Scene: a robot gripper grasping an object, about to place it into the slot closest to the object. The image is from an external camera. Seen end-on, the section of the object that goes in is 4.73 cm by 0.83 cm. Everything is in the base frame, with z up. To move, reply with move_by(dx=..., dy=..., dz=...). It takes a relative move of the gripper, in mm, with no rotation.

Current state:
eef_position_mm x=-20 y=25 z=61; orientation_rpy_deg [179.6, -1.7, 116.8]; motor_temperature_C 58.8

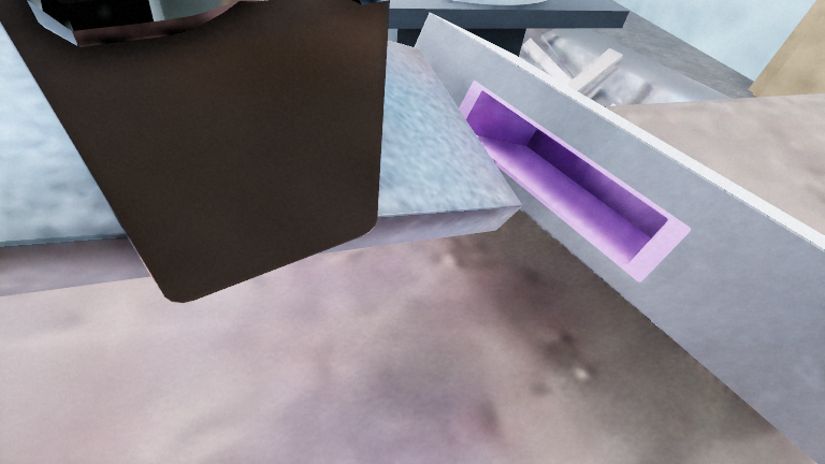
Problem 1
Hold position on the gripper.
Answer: move_by(dx=0, dy=0, dz=0)
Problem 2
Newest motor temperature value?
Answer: 58.8 C
